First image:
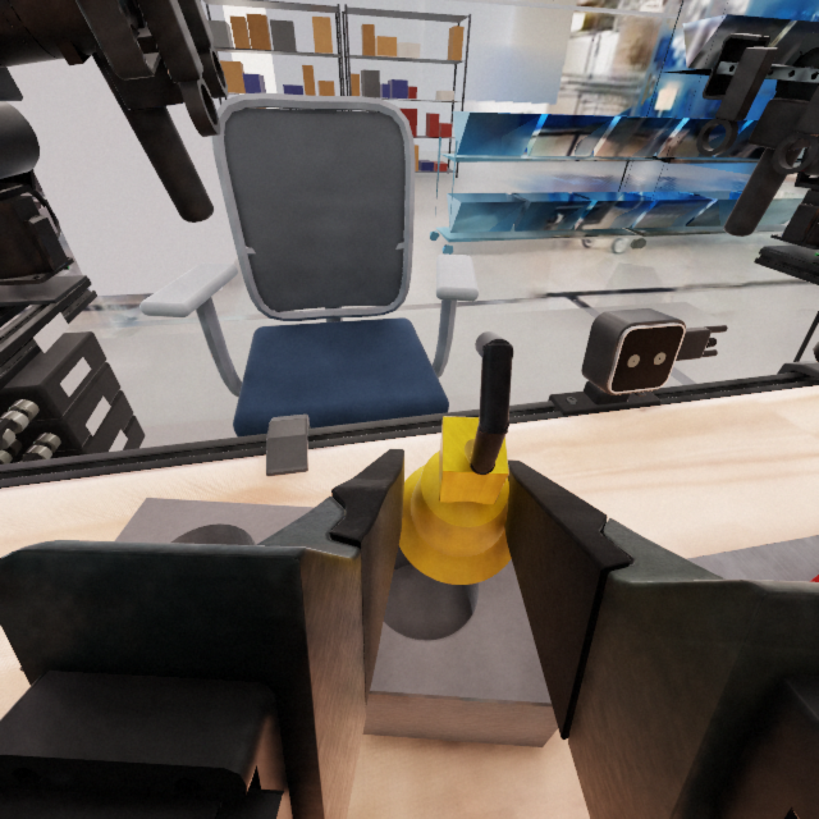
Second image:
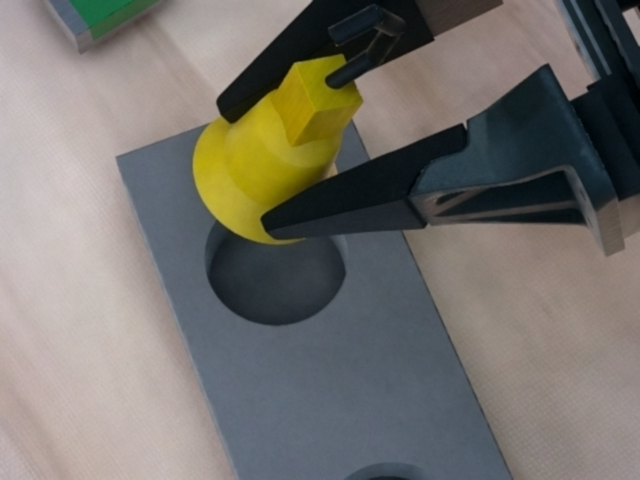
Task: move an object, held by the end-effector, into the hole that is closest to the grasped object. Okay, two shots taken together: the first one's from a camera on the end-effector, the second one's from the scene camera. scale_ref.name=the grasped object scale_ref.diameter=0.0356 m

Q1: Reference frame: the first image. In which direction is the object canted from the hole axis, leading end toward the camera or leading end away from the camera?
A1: Away

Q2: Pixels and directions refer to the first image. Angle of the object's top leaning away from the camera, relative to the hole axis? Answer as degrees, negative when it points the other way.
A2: -20

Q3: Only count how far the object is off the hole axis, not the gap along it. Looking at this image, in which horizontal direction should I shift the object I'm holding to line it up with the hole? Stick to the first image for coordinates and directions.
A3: To the left.
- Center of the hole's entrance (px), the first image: [424, 582]
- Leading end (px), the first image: [456, 516]
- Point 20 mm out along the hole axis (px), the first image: [427, 548]
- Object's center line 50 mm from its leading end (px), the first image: [479, 424]
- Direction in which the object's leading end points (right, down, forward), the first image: [0.02, 0.54, 0.84]
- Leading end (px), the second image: [266, 174]
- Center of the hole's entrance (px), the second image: [276, 256]
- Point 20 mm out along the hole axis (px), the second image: [274, 229]
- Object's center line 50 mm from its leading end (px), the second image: [340, 65]
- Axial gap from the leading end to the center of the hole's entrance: 37.8 mm
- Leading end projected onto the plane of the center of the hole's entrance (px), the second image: [270, 230]
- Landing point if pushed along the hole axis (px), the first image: [445, 587]
